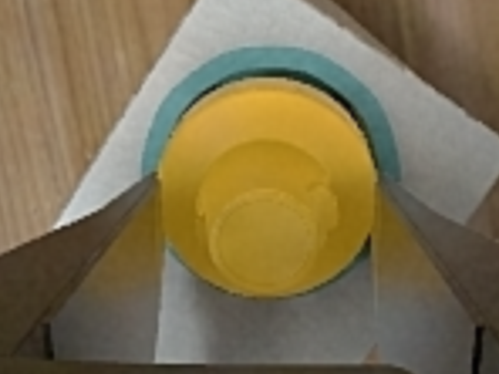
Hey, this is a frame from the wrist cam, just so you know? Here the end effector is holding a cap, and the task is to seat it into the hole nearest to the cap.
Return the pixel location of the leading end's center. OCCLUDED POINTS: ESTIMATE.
[267, 180]

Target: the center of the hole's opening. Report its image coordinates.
[270, 175]

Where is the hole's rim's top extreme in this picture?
[270, 66]

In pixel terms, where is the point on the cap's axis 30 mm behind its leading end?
[264, 242]

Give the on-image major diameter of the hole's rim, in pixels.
216 px

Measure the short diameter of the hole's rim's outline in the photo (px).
210 px

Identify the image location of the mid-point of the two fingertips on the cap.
[274, 204]

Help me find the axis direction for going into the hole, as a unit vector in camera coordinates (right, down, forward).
[-0.02, -0.20, 0.98]

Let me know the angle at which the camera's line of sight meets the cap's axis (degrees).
19 degrees

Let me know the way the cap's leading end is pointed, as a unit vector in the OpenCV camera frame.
[0.00, -0.33, 0.94]

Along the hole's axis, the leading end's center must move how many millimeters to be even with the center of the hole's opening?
Can't tell exactly from nearly end-on: probably 0 to 13 mm. A look from the side would help.

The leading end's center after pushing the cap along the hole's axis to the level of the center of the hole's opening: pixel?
[266, 177]

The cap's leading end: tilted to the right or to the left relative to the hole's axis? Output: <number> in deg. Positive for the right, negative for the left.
1

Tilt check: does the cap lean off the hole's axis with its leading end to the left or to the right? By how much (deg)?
right, 1 degree

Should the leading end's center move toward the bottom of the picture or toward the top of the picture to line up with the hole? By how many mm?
up, 0.4 mm

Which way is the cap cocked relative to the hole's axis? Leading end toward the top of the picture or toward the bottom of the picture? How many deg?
up, 8 degrees
